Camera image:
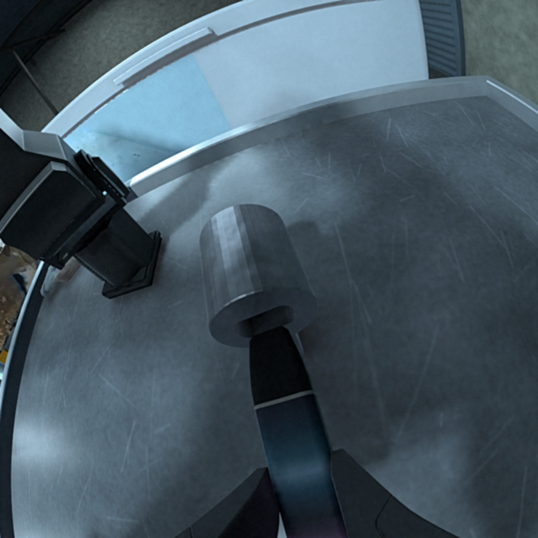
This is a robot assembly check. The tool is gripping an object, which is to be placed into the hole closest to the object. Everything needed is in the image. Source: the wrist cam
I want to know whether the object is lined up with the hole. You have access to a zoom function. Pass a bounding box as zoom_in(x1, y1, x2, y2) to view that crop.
zoom_in(100, 238, 400, 538)
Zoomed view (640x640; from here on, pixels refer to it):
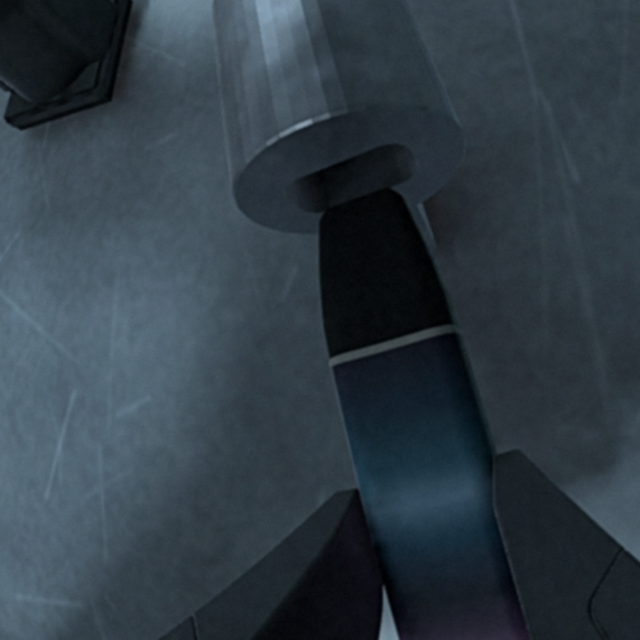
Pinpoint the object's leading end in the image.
(359, 202)
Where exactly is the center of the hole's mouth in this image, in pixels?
(352, 181)
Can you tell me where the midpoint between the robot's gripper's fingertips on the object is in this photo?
(427, 499)
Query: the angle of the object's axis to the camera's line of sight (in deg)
65.9°
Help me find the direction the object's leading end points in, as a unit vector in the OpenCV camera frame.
[-0.22, -0.77, 0.60]
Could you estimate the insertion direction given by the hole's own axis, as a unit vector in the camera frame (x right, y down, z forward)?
[-0.24, -0.74, 0.63]
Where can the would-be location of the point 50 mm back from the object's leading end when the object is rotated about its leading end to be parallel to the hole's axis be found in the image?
(439, 481)
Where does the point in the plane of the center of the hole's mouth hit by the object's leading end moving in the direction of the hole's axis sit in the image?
(351, 171)
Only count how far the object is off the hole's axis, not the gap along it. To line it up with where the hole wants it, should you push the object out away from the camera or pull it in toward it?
Push out
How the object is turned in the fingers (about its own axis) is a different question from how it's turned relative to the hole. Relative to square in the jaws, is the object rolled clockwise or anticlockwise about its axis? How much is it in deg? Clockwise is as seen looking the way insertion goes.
anticlockwise, 1.1°
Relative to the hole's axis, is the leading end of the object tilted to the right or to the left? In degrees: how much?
right, 1.3°
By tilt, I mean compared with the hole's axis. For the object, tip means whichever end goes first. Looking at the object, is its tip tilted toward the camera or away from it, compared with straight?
toward
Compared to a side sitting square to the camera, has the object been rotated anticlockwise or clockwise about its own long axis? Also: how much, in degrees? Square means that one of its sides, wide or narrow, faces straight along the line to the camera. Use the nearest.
anticlockwise, 14.3°
